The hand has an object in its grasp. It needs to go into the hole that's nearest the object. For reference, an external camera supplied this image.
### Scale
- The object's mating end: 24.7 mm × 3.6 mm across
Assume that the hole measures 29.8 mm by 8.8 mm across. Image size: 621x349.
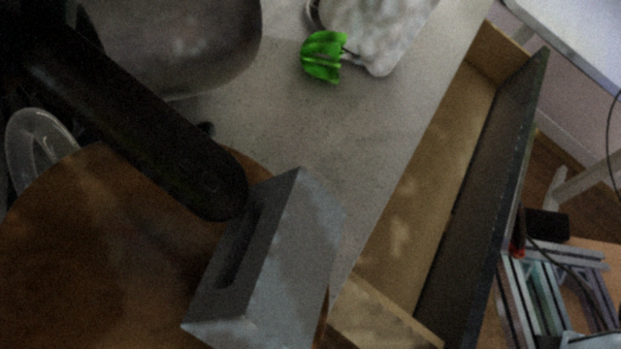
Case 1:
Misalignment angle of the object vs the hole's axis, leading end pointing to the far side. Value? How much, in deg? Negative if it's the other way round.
-3

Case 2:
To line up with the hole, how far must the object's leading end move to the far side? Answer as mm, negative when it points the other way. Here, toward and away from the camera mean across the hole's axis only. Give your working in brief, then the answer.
Leading end at (243, 207), hole at (240, 243)
Gap along the axis ≈ 1.0 mm
Pushed straight in, it lands at (245, 208)
Its miss has a component of 18.6 px to the far side
Scale that way ≈ 1.45 px/mm
Offset = 18.6 / 1.45 = 12.8 mm
So: -12.8

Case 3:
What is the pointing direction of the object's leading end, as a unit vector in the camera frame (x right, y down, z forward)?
[0.67, 0.62, 0.42]

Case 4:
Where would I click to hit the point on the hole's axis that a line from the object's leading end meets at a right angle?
(238, 241)

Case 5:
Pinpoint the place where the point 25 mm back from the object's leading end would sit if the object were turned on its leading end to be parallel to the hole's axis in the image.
(184, 155)

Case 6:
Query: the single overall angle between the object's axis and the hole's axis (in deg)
4 degrees
